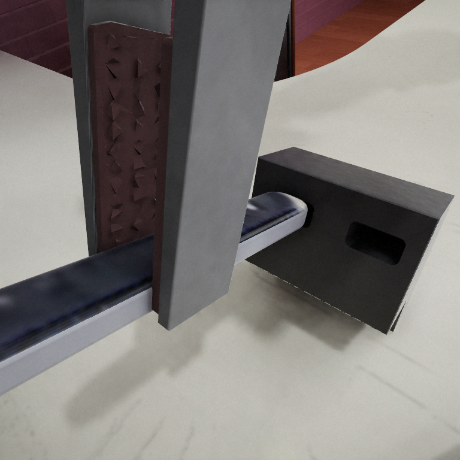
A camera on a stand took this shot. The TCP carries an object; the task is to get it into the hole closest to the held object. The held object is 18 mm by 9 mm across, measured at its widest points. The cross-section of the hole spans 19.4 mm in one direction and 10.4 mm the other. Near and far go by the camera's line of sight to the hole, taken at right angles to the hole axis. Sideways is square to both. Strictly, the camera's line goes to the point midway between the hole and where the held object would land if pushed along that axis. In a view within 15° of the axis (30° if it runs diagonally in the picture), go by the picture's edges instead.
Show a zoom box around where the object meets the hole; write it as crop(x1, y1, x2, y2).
crop(240, 160, 360, 280)
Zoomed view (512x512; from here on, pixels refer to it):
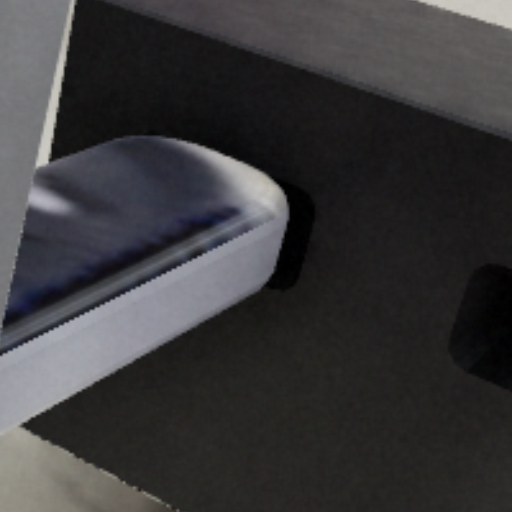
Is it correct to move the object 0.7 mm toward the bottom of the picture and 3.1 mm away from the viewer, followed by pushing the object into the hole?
No. Tilt the object's tail end 2° toward the bottom of the picture, pivoting on its leading end. Then make that move, and push it straight in.
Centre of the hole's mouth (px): (213, 209)
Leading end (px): (221, 197)
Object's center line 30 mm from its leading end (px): (22, 287)
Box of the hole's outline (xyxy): [117, 124, 320, 298]
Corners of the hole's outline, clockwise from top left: (136, 124), (320, 195), (293, 298), (117, 222)
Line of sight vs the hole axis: 33°
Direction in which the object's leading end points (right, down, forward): [0.63, -0.28, 0.73]
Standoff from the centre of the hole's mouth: 2.6 mm
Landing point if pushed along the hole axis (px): (235, 189)
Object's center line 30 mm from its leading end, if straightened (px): (28, 300)
